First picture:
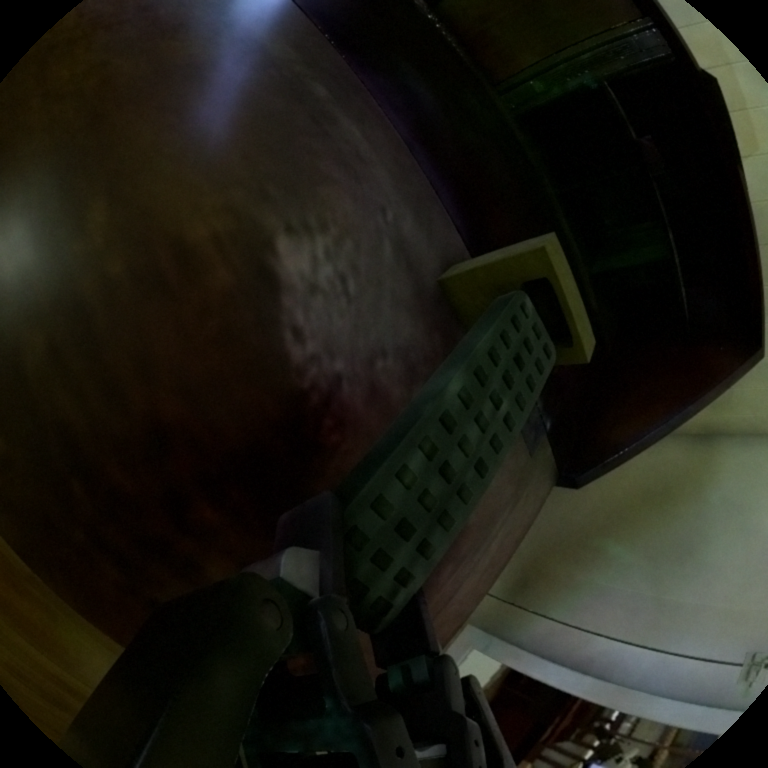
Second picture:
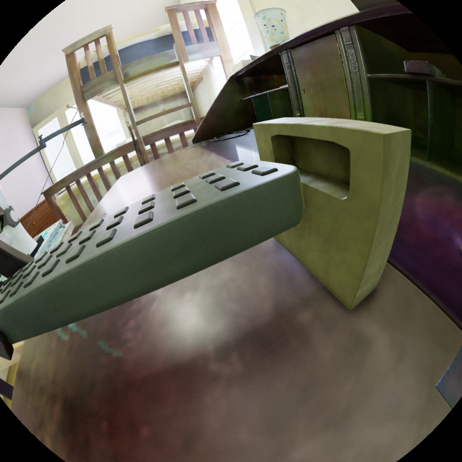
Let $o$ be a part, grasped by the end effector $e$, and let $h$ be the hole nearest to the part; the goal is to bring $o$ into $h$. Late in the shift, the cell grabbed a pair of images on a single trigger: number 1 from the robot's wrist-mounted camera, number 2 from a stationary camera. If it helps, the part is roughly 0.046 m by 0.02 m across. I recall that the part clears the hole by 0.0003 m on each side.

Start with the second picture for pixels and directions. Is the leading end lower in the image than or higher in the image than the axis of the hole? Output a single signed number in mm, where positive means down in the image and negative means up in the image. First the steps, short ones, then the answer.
Leading end at (274, 181), hole at (304, 161)
Gap along the axis ≈ 13.5 mm
Pushed straight in, it lands at (299, 172)
Its miss has a component of 9.2 px down in the image
Scale that way ≈ 2.38 px/mm
Offset = 9.2 / 2.38 = 3.9 mm
=> 3.9

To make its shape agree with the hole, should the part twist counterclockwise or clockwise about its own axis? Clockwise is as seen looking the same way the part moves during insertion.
Clockwise

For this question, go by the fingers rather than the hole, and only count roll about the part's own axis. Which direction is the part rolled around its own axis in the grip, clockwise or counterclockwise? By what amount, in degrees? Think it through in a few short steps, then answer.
Across its leading end, its midline runs from (269, 160) to (278, 201)
Square in the fingers, that would run from (271, 161) to (277, 200)
So it's rolled about 7° counterclockwise
=> Counterclockwise, 7°

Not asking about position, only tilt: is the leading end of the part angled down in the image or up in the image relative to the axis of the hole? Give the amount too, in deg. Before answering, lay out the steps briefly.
Leading end at (274, 181)
50 mm back along its center line: (154, 230)
If it were straight, that would be at (154, 230)
The difference has a component of 0.9 px down in the image
At about 2.77 px/mm, that's 0.9 / 2.77 = 0.3 mm
Its rear end leans asin(0.3 / 50) = 0° that way
=> 0°

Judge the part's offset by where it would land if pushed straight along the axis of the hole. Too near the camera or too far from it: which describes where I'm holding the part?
Too far from it.

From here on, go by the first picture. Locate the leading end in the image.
(529, 324)

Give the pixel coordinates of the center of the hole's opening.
(547, 315)

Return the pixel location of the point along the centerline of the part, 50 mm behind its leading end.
(492, 383)

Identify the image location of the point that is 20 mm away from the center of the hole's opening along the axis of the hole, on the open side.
(537, 335)

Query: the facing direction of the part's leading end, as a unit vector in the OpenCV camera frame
[0.61, -0.65, 0.46]

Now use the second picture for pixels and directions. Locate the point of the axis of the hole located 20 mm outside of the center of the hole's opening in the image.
(263, 174)

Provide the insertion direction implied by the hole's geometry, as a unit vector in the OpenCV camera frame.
[0.90, -0.39, 0.18]

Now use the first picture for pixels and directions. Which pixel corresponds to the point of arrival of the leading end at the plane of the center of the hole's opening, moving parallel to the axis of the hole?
(536, 311)

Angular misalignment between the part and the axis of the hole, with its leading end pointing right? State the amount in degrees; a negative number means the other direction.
0
